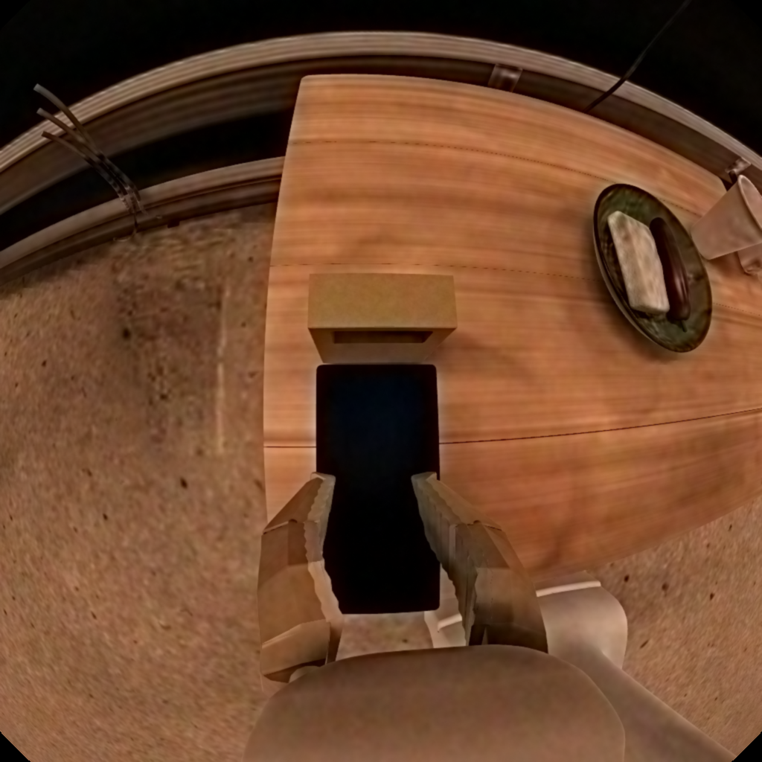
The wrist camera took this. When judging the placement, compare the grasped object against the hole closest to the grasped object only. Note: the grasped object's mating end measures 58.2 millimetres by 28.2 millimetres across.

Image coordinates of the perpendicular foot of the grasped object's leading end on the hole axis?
(381, 376)

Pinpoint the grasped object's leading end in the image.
(375, 368)

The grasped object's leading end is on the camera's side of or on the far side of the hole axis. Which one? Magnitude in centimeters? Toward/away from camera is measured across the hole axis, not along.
Hard to tell from this view: somewhere between 3.50 cm to the camera's side and 2.50 cm to the camera's side. A closer look or another angle would help.

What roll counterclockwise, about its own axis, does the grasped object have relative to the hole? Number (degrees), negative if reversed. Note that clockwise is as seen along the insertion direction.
1

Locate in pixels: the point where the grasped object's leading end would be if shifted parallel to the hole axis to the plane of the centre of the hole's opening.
(374, 323)

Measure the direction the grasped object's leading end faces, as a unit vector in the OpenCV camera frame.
[-0.02, -0.99, 0.14]

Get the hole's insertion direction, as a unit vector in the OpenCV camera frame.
[-0.02, -0.99, 0.13]

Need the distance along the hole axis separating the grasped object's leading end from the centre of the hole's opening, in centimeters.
2.38 cm

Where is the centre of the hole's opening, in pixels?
(380, 337)

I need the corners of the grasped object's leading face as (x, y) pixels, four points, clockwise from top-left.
(316, 363), (436, 363), (425, 372), (322, 373)

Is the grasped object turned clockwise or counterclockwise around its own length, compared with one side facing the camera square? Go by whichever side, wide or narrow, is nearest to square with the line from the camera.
Clockwise

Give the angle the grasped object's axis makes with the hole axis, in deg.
1°
